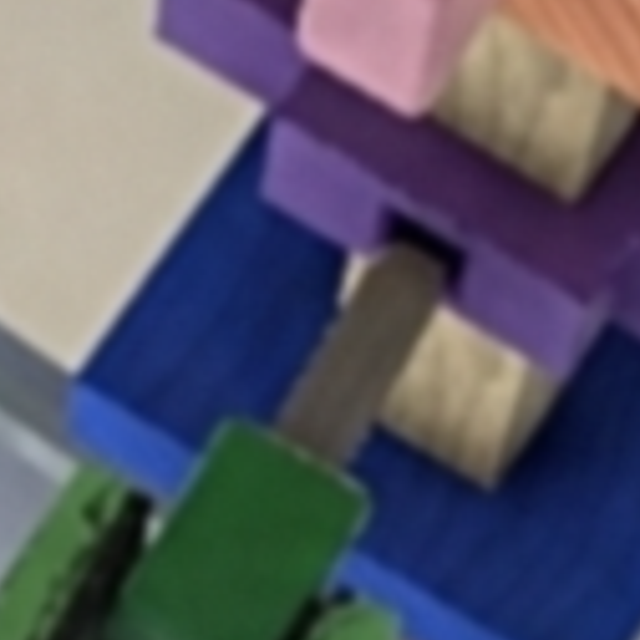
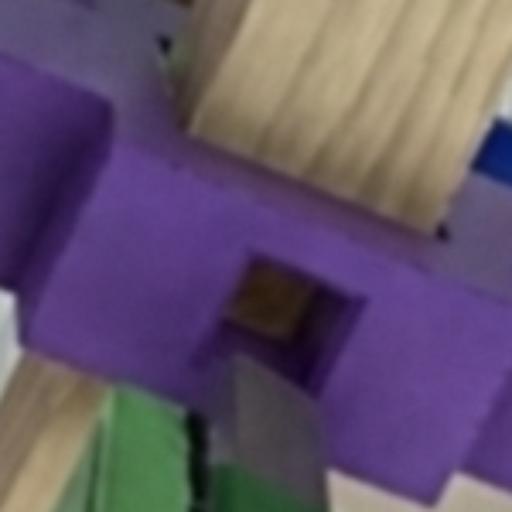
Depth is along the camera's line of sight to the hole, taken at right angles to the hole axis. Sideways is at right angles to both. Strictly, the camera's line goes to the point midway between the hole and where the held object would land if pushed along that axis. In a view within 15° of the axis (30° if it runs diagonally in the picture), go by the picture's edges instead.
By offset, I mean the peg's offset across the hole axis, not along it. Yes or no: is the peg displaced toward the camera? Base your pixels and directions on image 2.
No

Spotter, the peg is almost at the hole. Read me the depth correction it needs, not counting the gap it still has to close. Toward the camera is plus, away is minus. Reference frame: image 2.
+2.7 mm

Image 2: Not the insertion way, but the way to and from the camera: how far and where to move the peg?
2.7 mm closer to the camera

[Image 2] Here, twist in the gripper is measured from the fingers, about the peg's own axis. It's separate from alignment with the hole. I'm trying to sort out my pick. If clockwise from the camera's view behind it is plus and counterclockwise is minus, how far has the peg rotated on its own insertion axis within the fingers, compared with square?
7°

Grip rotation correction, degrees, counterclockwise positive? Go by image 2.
+7°

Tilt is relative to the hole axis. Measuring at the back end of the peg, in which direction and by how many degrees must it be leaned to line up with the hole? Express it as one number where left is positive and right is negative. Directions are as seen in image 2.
-5°

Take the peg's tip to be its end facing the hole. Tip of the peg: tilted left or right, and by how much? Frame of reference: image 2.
Right by 5°

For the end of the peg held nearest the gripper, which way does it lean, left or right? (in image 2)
left

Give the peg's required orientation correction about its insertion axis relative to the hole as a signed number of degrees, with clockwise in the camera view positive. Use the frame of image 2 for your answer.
-7°

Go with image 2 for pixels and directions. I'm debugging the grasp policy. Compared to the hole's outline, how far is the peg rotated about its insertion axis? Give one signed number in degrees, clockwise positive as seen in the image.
7°

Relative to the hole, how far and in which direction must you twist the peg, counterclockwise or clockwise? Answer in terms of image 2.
Twist it 7° counterclockwise.

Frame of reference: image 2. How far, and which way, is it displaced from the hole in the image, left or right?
3.5 mm left
